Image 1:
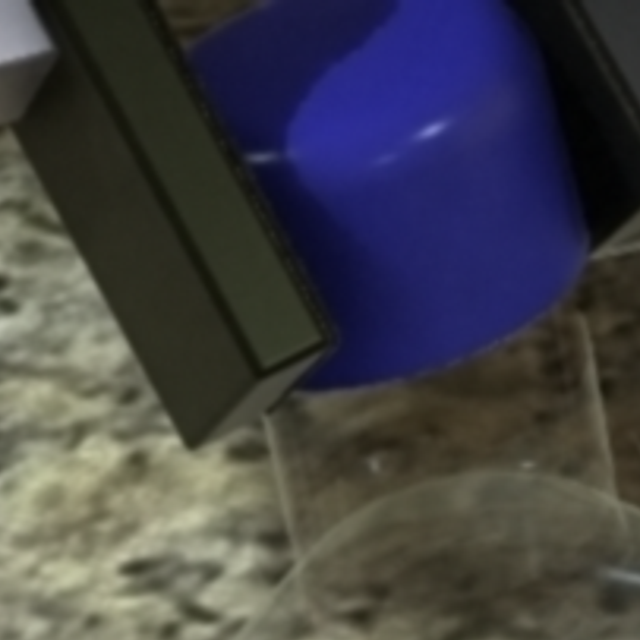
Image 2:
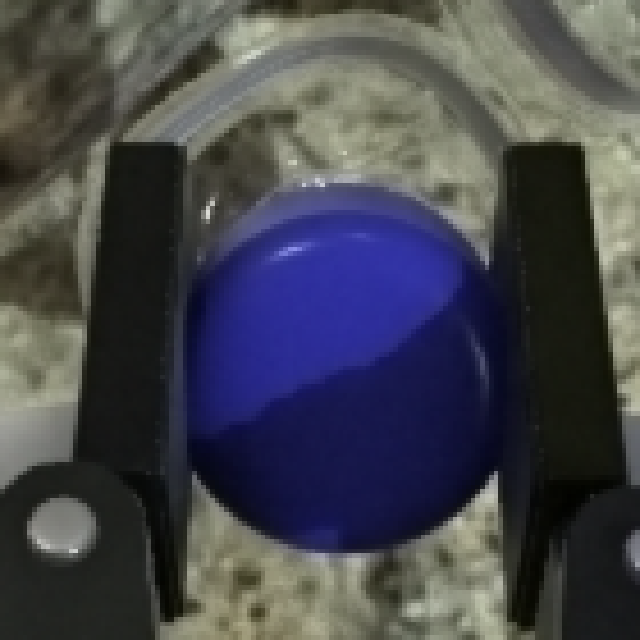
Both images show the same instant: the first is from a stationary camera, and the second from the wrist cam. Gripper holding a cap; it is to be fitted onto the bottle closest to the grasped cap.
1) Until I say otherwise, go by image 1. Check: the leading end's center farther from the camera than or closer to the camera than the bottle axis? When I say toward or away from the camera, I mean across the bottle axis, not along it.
Farther
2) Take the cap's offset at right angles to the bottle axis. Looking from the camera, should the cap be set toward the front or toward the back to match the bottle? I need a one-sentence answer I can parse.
It should be set toward the front.
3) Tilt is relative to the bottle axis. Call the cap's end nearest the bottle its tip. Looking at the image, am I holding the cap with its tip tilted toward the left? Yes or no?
No
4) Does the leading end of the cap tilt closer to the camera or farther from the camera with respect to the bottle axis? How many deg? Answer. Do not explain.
Closer, 7 degrees
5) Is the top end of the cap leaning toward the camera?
No
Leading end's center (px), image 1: (387, 287)
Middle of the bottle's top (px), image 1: (423, 364)
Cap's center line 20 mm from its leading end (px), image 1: (325, 51)
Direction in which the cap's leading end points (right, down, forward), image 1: [0.24, 0.81, 0.54]
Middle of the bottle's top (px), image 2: (344, 298)
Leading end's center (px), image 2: (342, 344)
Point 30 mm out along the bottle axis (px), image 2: (351, 321)
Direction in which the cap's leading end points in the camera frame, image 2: [0.02, -0.18, 0.98]
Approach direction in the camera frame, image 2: [0.01, -0.04, 1.00]
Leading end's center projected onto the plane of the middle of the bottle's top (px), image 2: (341, 339)
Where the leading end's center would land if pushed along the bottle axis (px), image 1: (397, 341)
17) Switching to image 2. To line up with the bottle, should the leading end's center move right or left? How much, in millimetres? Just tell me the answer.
Right, 0.3 mm
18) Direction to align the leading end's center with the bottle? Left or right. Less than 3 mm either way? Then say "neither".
neither
